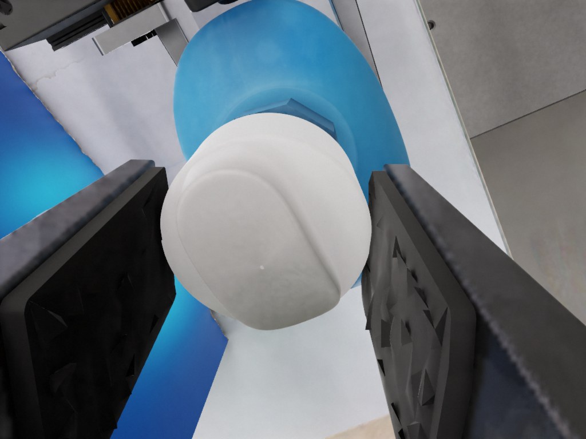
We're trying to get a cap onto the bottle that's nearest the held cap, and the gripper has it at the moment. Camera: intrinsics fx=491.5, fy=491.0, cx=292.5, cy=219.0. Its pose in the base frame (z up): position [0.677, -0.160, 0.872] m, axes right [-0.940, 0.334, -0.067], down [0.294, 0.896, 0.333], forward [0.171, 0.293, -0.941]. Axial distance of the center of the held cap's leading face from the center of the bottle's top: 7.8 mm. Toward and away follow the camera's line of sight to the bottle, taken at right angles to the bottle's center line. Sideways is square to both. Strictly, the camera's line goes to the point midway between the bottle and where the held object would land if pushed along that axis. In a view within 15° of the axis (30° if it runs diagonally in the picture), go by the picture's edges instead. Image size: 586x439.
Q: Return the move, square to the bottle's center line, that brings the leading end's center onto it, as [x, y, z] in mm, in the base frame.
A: [-1.5, -2.4, 0.0]
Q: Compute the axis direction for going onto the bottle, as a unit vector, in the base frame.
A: [0.00, 0.00, -1.00]
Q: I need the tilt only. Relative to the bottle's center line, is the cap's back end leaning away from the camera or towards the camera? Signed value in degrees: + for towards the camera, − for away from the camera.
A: -4
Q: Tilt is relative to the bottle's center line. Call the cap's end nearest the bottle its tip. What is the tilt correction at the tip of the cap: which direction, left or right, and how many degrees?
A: Right, 5°
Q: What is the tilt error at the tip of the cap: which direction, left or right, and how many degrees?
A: Left, 5°
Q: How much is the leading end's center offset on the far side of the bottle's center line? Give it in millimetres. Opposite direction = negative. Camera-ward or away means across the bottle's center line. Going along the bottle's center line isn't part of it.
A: 2.8
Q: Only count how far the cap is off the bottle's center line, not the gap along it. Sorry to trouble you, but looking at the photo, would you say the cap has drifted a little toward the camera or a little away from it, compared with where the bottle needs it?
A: away
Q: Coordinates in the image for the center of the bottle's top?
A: (278, 174)
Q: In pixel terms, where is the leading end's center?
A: (271, 199)
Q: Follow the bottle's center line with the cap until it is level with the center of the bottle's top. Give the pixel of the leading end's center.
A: (275, 187)
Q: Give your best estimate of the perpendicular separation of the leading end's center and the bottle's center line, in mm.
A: 2.8 mm
